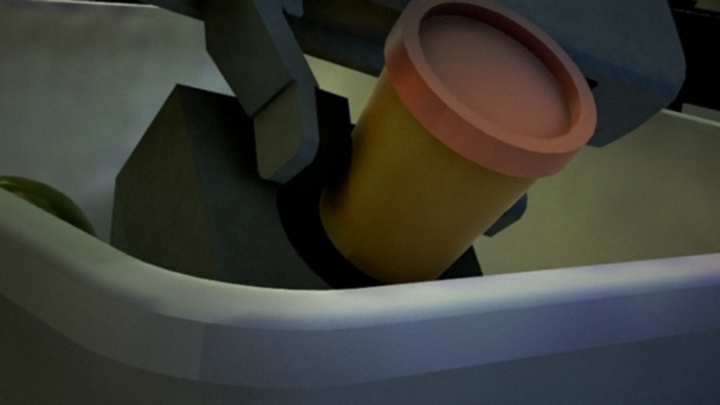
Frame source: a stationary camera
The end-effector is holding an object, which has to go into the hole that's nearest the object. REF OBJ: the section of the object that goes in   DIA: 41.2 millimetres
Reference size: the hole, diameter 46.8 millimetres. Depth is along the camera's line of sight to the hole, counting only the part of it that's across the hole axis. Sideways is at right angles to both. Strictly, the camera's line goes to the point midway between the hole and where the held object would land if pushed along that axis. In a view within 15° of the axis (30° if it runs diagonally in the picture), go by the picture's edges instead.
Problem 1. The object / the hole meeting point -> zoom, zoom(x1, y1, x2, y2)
zoom(200, 0, 570, 370)
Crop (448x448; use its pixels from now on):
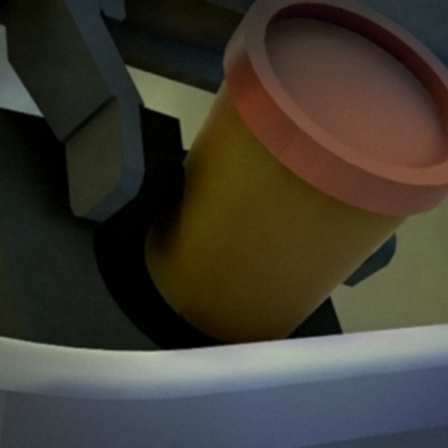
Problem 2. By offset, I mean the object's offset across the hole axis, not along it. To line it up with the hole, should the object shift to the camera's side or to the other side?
the camera's side
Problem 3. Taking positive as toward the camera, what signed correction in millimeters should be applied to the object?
+3.8 mm
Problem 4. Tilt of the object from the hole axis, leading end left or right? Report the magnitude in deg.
Right, 3°
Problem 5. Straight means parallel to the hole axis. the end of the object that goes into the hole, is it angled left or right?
right
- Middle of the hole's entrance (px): (198, 278)
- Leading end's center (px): (223, 277)
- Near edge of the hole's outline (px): (147, 337)
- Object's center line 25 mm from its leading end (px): (284, 194)
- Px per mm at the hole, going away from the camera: 3.1
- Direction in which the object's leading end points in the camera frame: [-0.45, 0.64, 0.62]
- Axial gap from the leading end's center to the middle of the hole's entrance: 1.3 mm
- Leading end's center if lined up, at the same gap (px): (201, 274)
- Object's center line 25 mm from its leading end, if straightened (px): (291, 197)
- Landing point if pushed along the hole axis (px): (219, 281)
